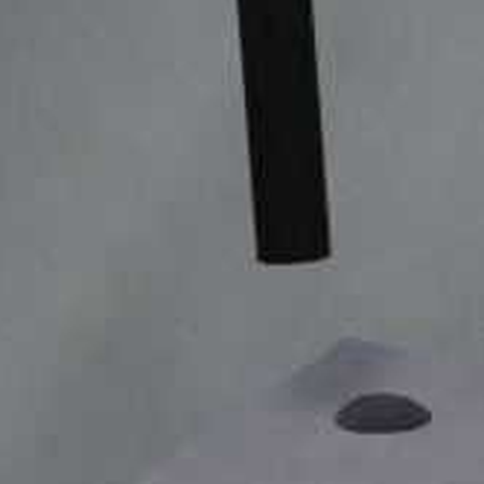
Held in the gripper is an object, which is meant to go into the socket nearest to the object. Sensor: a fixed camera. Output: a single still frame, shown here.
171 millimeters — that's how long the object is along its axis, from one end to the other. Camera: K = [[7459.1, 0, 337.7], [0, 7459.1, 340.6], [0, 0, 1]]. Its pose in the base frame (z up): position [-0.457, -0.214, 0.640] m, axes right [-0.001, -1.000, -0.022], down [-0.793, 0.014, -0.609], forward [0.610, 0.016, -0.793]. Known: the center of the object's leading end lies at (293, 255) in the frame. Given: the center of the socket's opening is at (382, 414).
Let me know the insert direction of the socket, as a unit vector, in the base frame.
[-0.47, 0.00, -0.88]

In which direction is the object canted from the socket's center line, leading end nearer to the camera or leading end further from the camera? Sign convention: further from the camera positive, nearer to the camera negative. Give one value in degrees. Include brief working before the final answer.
If it were straight, the object would be seen about 66° from end-on
It's seen about 75° from end-on
Its rear end leans 75 - 66 = 9° further from the camera, so its leading end points nearer to the camera
So: -9

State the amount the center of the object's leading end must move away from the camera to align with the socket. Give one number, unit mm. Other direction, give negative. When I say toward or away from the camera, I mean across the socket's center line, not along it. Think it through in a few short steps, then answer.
Leading end at (293, 255), socket at (382, 414)
Gap along the axis ≈ 17.4 mm
Pushed straight in, it lands at (297, 419)
Its miss has a component of 2.8 px nearer to the camera
Scale that way ≈ 4.4 px/mm
Offset = 2.8 / 4.4 = 0.6 mm
So: 0.6

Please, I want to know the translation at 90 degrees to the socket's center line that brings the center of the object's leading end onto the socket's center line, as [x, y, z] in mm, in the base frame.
[0.7, -8.2, -0.4]

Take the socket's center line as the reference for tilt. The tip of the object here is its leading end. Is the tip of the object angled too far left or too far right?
Too far right

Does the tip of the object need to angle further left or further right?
Further left
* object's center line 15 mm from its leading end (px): (282, 103)
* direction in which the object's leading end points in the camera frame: [0.07, 0.96, 0.27]
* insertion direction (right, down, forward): [0.02, 0.91, 0.42]
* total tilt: 9°
